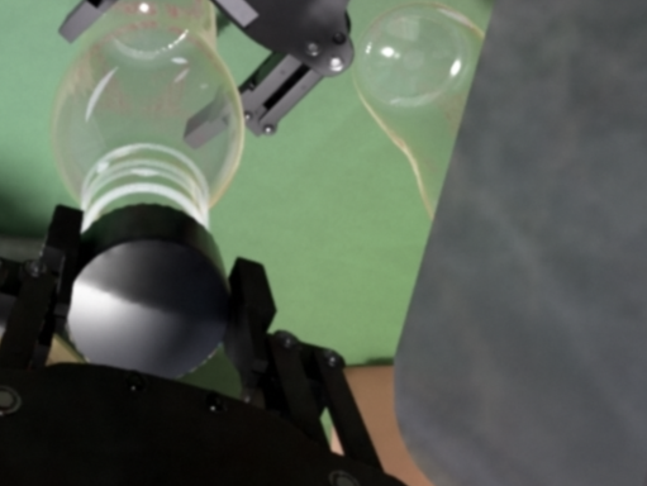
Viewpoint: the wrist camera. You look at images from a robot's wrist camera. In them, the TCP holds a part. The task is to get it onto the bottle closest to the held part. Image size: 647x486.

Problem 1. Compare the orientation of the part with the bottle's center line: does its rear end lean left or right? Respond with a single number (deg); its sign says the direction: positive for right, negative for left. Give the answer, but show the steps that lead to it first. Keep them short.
Leading end at (145, 274)
10 mm back along its center line: (147, 295)
If it were straight, that would be at (145, 299)
The difference has a component of 1.7 px right
At about 4.08 px/mm, that's 1.7 / 4.08 = 0.4 mm
Its rear end leans asin(0.4 / 10) = 2° that way, so its leading end points left
=> 2
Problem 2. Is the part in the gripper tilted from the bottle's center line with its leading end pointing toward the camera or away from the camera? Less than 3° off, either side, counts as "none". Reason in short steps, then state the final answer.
Leading end at (145, 274)
10 mm back along its center line: (147, 295)
If it were straight, that would be at (145, 299)
The difference has a component of 3.5 px toward the camera
At about 3.36 px/mm, that's 3.5 / 3.36 = 1.0 mm
Its rear end leans asin(1.0 / 10) = 6° that way, so its leading end points away from the camera
=> Away
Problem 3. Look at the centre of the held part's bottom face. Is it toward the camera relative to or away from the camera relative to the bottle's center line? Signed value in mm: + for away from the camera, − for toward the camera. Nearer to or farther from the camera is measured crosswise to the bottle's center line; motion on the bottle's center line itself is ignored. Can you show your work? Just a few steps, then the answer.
Leading end at (145, 274), bottle at (144, 241)
Gap along the axis ≈ 5.9 mm
Pushed straight on, it lands at (145, 260)
Its miss has a component of 19.5 px away from the camera
Scale that way ≈ 3.22 px/mm
Offset = 19.5 / 3.22 = 6.1 mm
=> 6.1
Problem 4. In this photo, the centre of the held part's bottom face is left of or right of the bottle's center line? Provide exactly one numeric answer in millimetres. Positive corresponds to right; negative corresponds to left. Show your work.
Leading end at (145, 274), bottle at (144, 241)
Gap along the axis ≈ 5.9 mm
Pushed straight on, it lands at (145, 260)
Its miss has a component of 2.3 px right
Scale that way ≈ 3.8 px/mm
Offset = 2.3 / 3.8 = 0.6 mm
=> 0.6
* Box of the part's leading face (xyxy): [67, 203, 223, 342]
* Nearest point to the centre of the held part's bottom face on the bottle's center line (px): (143, 254)
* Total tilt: 6°
